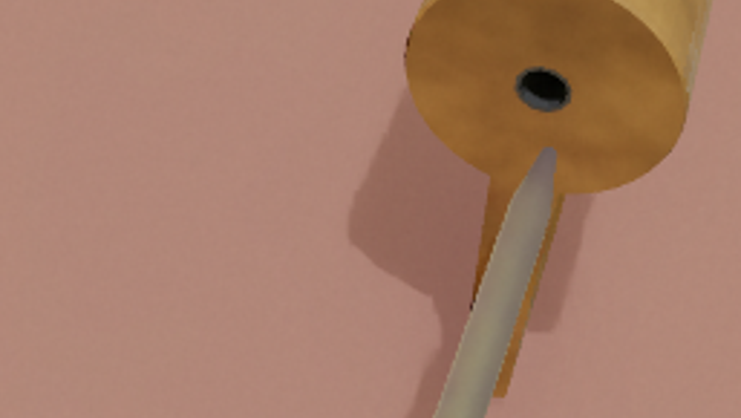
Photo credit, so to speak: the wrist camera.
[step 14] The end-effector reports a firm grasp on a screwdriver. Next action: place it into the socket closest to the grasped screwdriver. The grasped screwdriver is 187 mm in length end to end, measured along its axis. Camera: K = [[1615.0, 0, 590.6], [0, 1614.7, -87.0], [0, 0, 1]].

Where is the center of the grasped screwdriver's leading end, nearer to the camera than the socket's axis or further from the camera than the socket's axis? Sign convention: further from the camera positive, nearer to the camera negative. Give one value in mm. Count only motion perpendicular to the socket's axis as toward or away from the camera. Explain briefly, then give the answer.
Leading end at (549, 152), socket at (543, 89)
Gap along the axis ≈ 3.5 mm
Pushed straight in, it lands at (557, 129)
Its miss has a component of 33.0 px further from the camera
Scale that way ≈ 7.24 px/mm
Offset = 33.0 / 7.24 = 4.6 mm
Answer: 4.6

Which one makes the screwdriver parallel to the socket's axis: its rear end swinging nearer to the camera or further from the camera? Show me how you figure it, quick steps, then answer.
Leading end at (549, 152)
30 mm back along its center line: (466, 396)
If it were straight, that would be at (472, 391)
The difference has a component of 5.9 px further from the camera
At about 7.3 px/mm, that's 5.9 / 7.3 = 0.8 mm
Its rear end leans asin(0.8 / 30) = 2° that way, so its leading end points nearer to the camera
Answer: Nearer
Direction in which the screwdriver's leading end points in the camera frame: [0.21, -0.58, 0.79]
